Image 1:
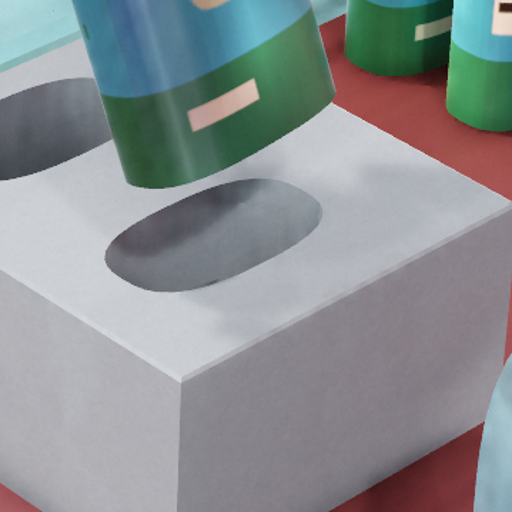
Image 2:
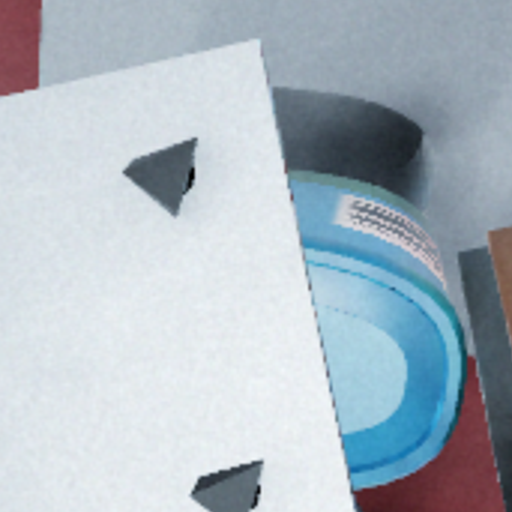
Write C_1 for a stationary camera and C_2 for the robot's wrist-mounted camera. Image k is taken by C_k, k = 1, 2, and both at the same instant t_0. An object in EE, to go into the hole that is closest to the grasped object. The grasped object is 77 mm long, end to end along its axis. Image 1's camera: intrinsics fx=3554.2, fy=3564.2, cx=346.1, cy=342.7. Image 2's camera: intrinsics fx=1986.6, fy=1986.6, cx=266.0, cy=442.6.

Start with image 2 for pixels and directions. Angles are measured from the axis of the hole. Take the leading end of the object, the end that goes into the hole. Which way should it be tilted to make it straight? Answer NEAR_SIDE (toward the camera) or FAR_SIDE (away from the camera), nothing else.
NEAR_SIDE

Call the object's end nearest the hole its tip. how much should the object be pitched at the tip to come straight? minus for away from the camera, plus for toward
+19.9°

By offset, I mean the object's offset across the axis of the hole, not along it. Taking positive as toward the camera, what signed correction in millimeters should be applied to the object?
+3 mm

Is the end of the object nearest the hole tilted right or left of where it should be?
right

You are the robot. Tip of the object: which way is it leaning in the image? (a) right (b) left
a
